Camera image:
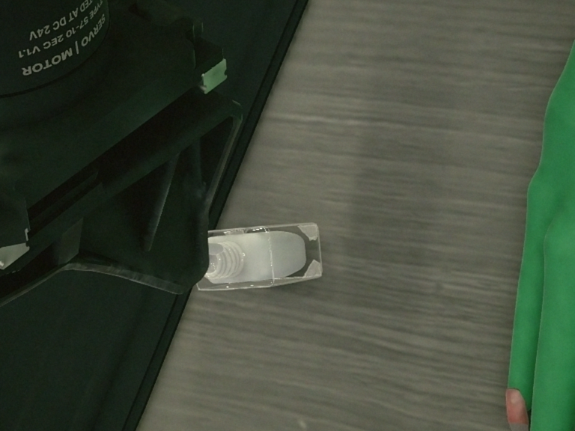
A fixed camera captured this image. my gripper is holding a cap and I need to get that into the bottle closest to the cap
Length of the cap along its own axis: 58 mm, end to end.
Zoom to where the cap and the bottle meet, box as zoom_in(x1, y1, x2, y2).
zoom_in(170, 190, 270, 290)
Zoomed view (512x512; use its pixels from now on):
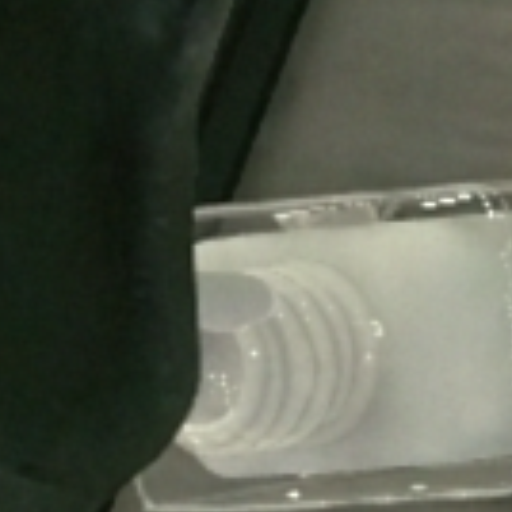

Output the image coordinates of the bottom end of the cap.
(263, 303)

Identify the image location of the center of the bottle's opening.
(194, 367)

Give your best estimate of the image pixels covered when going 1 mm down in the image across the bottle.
15.8

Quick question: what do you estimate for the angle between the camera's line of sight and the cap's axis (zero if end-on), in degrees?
35°

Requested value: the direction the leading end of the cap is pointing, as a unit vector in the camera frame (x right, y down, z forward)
[0.54, 0.05, 0.84]

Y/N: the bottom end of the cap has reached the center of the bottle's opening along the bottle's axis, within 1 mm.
yes

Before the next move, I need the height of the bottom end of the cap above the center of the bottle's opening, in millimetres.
0.6 mm

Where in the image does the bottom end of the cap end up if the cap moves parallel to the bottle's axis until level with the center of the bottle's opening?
(269, 303)

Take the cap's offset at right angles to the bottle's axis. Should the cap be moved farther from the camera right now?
Yes

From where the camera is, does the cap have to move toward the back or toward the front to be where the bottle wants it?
back

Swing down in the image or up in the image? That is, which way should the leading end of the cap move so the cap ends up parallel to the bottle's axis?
up

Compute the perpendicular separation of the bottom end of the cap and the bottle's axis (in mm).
7.2 mm
